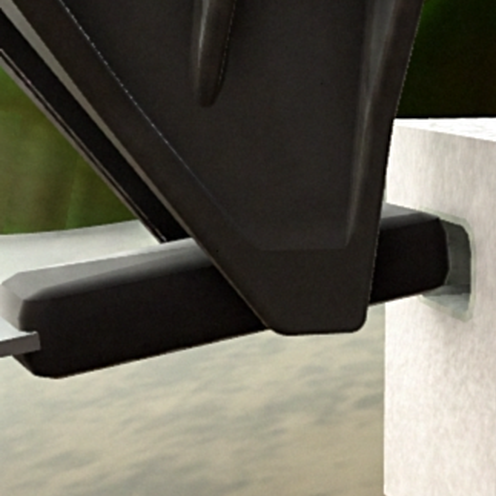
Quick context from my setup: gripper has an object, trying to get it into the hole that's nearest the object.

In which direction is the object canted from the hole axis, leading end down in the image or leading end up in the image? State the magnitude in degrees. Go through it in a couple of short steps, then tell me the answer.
Leading end at (426, 241)
50 mm back along its center line: (60, 319)
If it were straight, that would be at (48, 260)
The difference has a component of 59.3 px down in the image
At about 8.15 px/mm, that's 59.3 / 8.15 = 7.3 mm
Its tail end leans asin(7.3 / 50) = 8° that way, so its leading end points up in the image
=> Up, 8°
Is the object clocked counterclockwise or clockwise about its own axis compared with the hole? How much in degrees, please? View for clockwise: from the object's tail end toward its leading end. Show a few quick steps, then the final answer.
Across its leading end, its midline runs from (422, 207) to (430, 275)
Matched to the hole, that would run from (422, 206) to (430, 275)
So it's rolled about 1° clockwise
=> Clockwise, 1°
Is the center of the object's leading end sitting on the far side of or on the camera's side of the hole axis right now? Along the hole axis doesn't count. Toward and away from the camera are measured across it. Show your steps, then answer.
Leading end at (426, 241), hole at (442, 262)
Gap along the axis ≈ 1.8 mm
Pushed straight in, it lands at (438, 240)
Its miss has a component of 2.7 px away from the camera
Scale that way ≈ 2.61 px/mm
Offset = 2.7 / 2.61 = 1.0 mm
=> Far side
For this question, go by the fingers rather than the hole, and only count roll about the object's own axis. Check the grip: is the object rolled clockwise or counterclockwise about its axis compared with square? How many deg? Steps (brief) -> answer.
Across its leading end, its midline runs from (422, 207) to (430, 275)
Square in the fingers, that would run from (422, 207) to (429, 274)
So it's rolled about 1° counterclockwise
=> Counterclockwise, 1°
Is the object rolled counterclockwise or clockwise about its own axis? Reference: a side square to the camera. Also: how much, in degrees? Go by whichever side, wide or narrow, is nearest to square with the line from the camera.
Clockwise, 12°
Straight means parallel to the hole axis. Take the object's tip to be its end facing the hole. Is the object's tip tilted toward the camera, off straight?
No.
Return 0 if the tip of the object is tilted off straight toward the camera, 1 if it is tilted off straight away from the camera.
1
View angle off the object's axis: 65°
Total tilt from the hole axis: 9°
